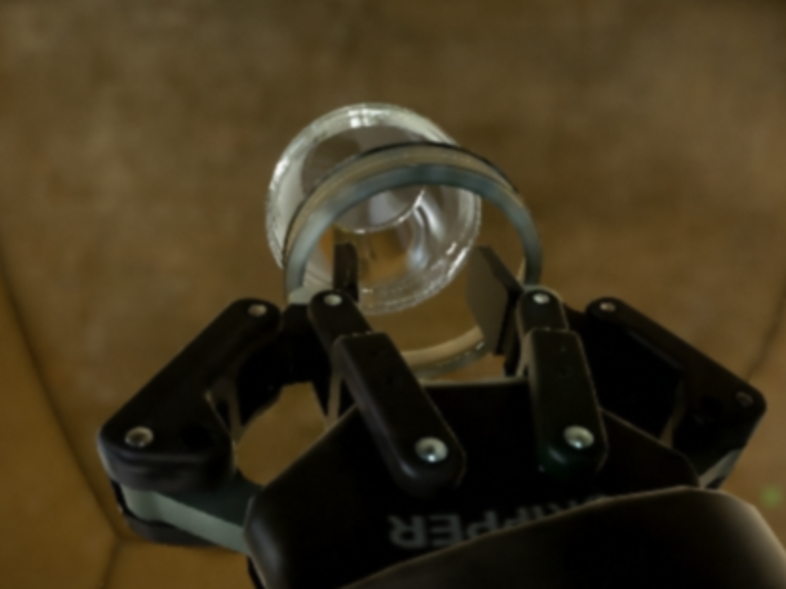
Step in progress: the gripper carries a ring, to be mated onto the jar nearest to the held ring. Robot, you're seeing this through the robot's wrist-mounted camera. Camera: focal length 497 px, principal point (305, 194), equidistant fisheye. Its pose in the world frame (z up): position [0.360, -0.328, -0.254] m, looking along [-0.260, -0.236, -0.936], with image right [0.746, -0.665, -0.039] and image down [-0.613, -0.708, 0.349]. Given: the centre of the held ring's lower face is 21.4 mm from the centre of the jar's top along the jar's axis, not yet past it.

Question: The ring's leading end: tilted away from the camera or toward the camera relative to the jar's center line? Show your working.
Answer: Leading end at (410, 261)
10 mm back along its center line: (414, 277)
If it were straight, that would be at (414, 275)
The difference has a component of 2.0 px away from the camera
At about 2.58 px/mm, that's 2.0 / 2.58 = 0.8 mm
Its tail end leans asin(0.8 / 10) = 5° that way, so its leading end points toward the camera
Answer: Toward
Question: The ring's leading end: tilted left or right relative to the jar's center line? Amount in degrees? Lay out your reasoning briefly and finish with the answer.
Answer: Leading end at (410, 261)
10 mm back along its center line: (414, 277)
If it were straight, that would be at (414, 275)
The difference has a component of 0.7 px left
At about 3.03 px/mm, that's 0.7 / 3.03 = 0.2 mm
Its tail end leans asin(0.2 / 10) = 1° that way, so its leading end points right
Answer: 1° right
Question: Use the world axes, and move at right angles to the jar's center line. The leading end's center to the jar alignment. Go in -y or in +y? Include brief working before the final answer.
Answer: Move right ≈ -8.2 mm, along [0.91, -0.40, 0.00]
Move away from the camera ≈ -7.2 mm, along [-0.40, -0.91, 0.00]
y: -8.2 × -0.4 + -7.2 × -0.91 = 9.8 mm
Answer: +y
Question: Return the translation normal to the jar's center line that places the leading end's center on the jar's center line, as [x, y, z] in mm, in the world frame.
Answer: [-4.6, 9.9, 0.0]
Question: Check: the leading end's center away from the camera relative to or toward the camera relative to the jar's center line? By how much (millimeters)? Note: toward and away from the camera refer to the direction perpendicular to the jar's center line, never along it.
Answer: 7.2 mm away
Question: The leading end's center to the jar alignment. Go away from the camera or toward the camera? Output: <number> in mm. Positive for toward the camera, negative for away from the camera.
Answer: 7.2
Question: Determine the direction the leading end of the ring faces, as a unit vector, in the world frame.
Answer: [0.05, 0.06, -1.00]
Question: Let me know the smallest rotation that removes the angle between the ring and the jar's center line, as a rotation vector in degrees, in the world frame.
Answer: [-3, 3, 0]
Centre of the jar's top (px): (376, 224)
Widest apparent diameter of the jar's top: 215 px
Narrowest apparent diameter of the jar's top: 195 px
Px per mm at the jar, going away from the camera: 2.4
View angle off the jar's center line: 25°
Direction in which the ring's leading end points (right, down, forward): [0.04, -0.42, 0.91]
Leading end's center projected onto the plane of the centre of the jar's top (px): (401, 234)
